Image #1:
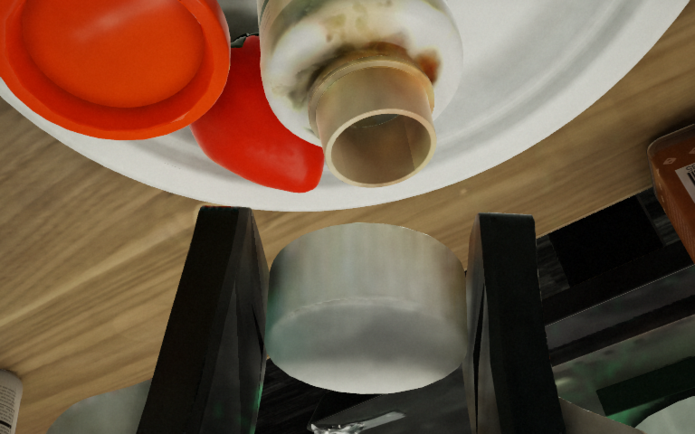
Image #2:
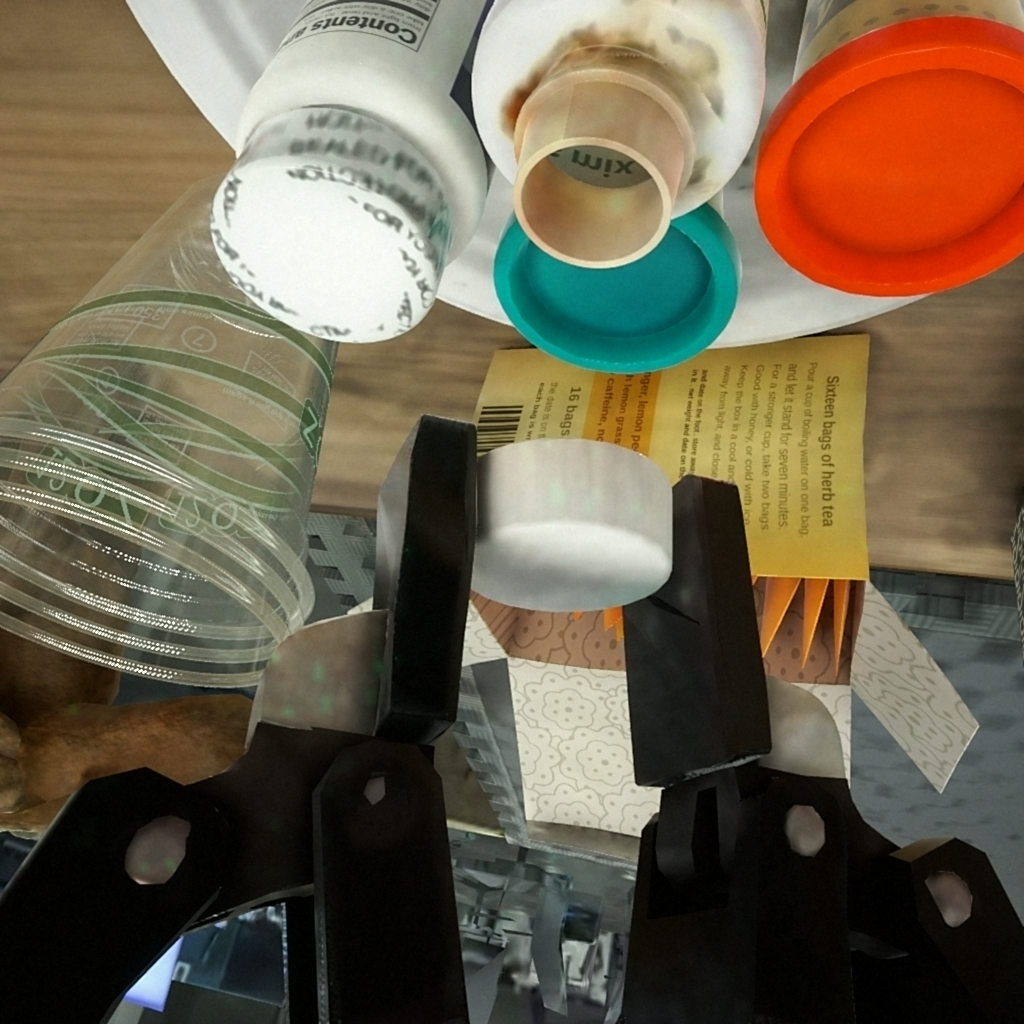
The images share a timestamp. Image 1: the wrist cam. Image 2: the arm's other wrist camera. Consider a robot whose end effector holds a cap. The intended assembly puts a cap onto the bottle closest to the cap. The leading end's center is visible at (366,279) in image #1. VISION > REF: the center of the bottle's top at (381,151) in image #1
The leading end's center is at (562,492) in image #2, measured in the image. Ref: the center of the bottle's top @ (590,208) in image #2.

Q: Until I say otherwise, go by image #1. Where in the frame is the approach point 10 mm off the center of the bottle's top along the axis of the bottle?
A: (391,191)

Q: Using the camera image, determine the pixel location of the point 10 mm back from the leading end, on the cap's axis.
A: (365,344)

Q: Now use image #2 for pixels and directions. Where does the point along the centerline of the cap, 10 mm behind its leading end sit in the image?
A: (561,564)

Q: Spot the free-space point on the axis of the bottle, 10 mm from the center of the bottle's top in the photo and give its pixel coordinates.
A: (578,260)

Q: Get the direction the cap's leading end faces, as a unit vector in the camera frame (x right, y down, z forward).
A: [0.04, -0.89, 0.46]

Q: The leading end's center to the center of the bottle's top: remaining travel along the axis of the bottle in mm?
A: 35.7 mm

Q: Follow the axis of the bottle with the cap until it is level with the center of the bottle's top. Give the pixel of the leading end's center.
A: (604,292)

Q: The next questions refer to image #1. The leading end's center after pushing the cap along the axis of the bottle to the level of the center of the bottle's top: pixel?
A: (333,107)

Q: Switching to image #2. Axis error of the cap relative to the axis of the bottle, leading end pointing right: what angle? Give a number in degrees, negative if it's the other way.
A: -10

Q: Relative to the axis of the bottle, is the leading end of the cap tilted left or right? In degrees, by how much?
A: 10° left

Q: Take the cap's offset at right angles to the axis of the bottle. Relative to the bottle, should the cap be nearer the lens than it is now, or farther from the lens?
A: Nearer

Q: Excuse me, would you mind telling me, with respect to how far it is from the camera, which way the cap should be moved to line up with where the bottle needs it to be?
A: Nearer the camera

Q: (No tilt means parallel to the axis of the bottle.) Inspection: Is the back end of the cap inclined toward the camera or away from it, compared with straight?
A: The back end is inclined 4° away from the camera.

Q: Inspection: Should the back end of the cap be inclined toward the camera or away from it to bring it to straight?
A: The back end should be inclined 4° toward the camera.

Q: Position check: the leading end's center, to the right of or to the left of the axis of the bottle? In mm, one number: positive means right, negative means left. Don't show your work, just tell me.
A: 4.4

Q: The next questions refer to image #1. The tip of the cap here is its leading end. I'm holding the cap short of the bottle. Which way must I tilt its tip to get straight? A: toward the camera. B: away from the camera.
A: A

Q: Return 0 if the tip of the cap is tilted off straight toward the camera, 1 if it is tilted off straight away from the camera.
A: 1
